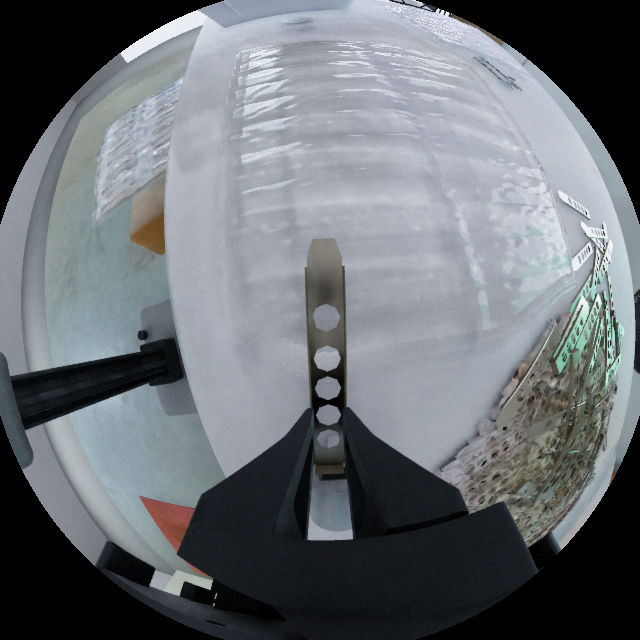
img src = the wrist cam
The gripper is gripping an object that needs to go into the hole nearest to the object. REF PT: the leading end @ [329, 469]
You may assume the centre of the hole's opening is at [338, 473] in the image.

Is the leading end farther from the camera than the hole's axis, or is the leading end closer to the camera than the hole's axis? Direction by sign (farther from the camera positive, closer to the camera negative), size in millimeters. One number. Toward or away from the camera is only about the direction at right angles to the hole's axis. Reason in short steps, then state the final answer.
Leading end at [329, 469], hole at [338, 473]
Gap along the axis ≈ 5.7 mm
Pushed straight in, it lands at [329, 476]
Its miss has a component of 3.2 px closer to the camera
Scale that way ≈ 1.03 px/mm
Offset = 3.2 / 1.03 = 3.1 mm
Answer: -3.1
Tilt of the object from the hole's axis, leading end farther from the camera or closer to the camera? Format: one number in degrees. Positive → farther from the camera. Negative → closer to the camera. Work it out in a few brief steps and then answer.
If it were straight, the object would be seen about 52° from end-on
It's seen about 45° from end-on
Its rear end leans 52 - 45 = 7° closer to the camera, so its leading end points farther from the camera
Answer: 7
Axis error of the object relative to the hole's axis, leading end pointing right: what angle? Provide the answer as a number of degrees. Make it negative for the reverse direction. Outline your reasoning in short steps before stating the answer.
Leading end at [329, 469]
50 mm back along its center line: [328, 391]
If it were straight, that would be at [326, 386]
The difference has a component of 1.2 px right
At about 2.13 px/mm, that's 1.2 / 2.13 = 0.6 mm
Its rear end leans asin(0.6 / 50) = 1° that way, so its leading end points left
Answer: -1
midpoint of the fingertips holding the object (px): [328, 416]
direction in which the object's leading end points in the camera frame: [0.03, 0.99, 0.13]
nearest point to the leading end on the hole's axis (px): [338, 465]
